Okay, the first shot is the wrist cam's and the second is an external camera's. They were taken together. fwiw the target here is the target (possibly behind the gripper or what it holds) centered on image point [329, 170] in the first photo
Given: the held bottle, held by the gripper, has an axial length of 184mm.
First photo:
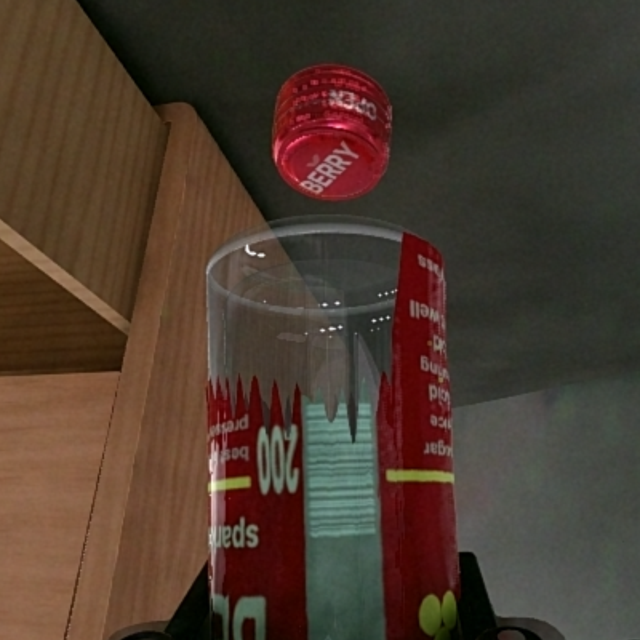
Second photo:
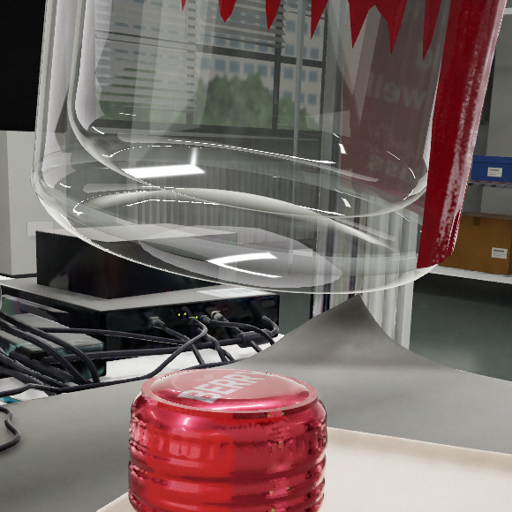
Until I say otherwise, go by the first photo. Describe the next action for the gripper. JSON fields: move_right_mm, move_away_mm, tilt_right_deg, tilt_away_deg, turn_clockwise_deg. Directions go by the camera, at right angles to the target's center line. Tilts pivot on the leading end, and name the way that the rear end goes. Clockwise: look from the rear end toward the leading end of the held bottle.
{"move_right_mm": -0.9, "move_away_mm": -4.9, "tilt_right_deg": -6, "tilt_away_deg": -9, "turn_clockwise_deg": 0}
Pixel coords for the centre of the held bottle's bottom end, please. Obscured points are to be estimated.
(324, 259)
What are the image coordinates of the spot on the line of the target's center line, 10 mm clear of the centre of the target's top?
(325, 205)
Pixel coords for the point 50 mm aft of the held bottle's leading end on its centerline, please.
(331, 476)
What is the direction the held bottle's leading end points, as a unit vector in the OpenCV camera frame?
[-0.04, -0.98, 0.19]
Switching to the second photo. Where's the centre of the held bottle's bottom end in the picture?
(241, 236)
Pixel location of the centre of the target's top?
(230, 382)
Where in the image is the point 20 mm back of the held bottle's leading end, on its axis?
(264, 76)
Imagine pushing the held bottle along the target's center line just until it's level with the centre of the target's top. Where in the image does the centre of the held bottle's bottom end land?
(236, 392)
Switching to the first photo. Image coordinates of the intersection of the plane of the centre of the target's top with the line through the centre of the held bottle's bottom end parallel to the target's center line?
(331, 184)
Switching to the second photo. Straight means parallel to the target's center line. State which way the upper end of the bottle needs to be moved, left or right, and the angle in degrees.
Left, 6 degrees
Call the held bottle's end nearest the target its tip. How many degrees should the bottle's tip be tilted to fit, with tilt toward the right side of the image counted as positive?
6°
